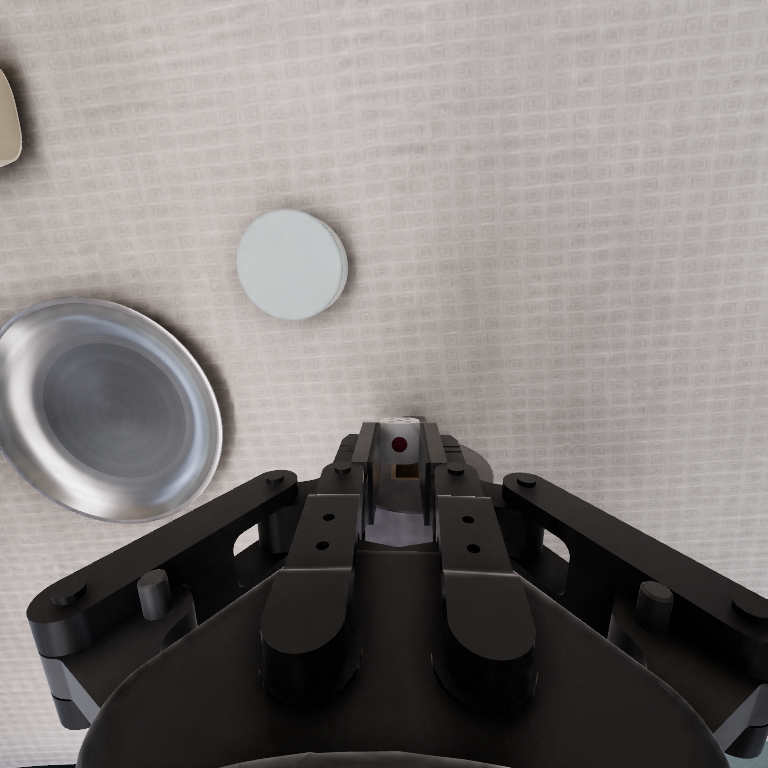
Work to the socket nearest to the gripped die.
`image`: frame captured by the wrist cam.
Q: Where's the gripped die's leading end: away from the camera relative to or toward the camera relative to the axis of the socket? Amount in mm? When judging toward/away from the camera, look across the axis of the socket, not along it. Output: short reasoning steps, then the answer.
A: Leading end at (399, 459), socket at (415, 467)
Gap along the axis ≈ 8.1 mm
Pushed straight in, it lands at (400, 477)
Its miss has a component of 9.8 px toward the camera
Scale that way ≈ 1.17 px/mm
Offset = 9.8 / 1.17 = 8.4 mm
Answer: 8.4 mm toward
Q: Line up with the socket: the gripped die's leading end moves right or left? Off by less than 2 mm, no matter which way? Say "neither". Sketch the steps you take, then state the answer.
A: Leading end at (399, 459), socket at (415, 467)
Gap along the axis ≈ 8.1 mm
Pushed straight in, it lands at (400, 477)
Its miss has a component of 16.0 px left
Scale that way ≈ 2.34 px/mm
Offset = 16.0 / 2.34 = 6.8 mm
Answer: Right
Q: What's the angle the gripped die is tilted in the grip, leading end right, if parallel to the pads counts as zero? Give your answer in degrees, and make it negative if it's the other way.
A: 0
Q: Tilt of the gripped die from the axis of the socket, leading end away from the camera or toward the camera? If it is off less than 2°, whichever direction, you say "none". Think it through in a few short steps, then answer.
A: If it were straight, the gripped die would be seen about 62° from end-on
It's seen about 74° from end-on
Its rear end leans 74 - 62 = 12° away from the camera, so its leading end points toward the camera
Answer: Toward
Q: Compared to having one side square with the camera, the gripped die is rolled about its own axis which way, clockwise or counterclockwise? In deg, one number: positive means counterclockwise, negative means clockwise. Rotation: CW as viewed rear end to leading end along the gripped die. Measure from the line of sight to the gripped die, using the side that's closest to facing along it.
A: -1
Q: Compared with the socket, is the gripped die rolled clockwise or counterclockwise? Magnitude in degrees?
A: 0°
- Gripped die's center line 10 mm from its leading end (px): (399, 435)
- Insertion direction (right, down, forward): [0.02, 0.96, 0.29]
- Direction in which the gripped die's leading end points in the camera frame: [0.01, 1.00, 0.08]
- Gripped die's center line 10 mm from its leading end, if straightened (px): (399, 437)
